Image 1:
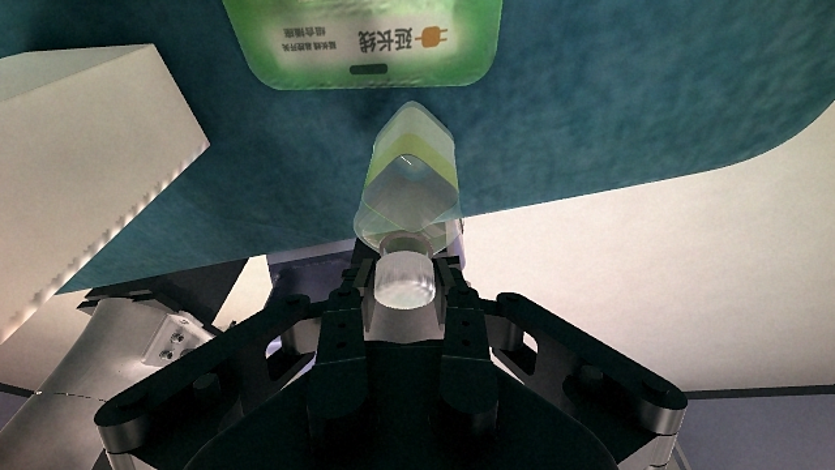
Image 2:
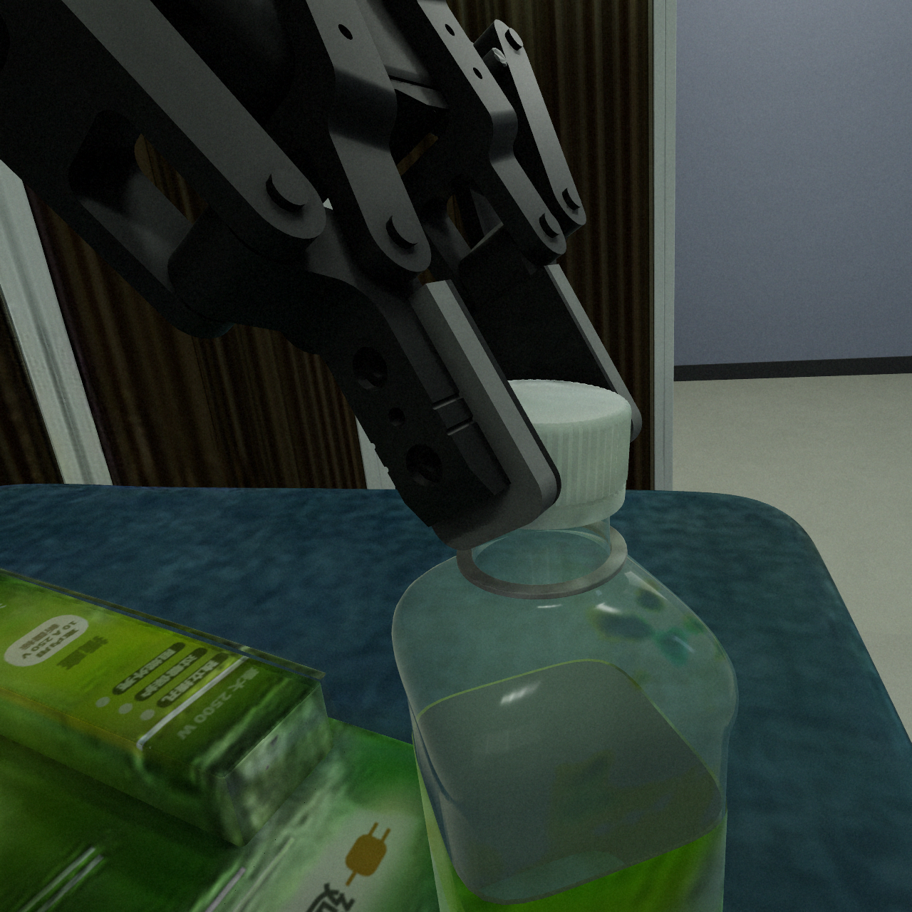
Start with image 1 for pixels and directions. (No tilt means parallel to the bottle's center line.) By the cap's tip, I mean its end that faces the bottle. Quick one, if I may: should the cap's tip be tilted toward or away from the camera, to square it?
Away
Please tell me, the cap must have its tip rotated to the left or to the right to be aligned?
To the right.
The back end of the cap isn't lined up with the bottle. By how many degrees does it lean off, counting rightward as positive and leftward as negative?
+3°
